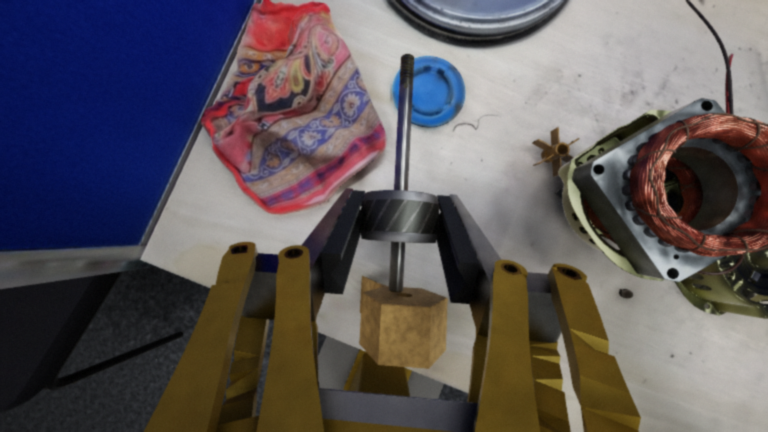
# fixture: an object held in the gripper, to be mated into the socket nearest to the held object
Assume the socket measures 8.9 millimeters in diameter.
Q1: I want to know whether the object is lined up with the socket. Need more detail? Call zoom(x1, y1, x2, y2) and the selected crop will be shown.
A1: zoom(340, 220, 440, 320)
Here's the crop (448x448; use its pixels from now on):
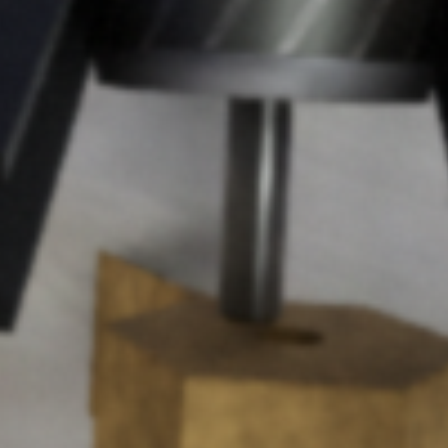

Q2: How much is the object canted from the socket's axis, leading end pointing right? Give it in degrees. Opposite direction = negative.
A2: -0.3

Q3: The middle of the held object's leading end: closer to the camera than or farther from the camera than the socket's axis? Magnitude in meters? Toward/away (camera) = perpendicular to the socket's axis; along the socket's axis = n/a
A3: Unclear from this view: probably between 0.0070 m closer and 0.0030 m farther. A closer look or another angle would help.

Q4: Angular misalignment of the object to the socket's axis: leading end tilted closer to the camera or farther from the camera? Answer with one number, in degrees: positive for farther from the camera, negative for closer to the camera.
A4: 0.0
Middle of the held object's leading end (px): [249, 317]
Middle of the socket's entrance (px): [289, 336]
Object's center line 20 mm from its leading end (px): [257, 159]
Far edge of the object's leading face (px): [250, 310]
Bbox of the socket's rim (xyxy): [254, 327, 323, 345]
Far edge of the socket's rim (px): [288, 328]
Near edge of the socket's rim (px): [289, 344]
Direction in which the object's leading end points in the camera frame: [-0.05, 1.00, -0.06]
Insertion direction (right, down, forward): [-0.05, 1.00, -0.06]

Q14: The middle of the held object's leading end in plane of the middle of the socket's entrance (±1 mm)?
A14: No
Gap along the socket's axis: 0.0029 m
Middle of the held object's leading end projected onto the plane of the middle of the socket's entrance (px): [248, 340]
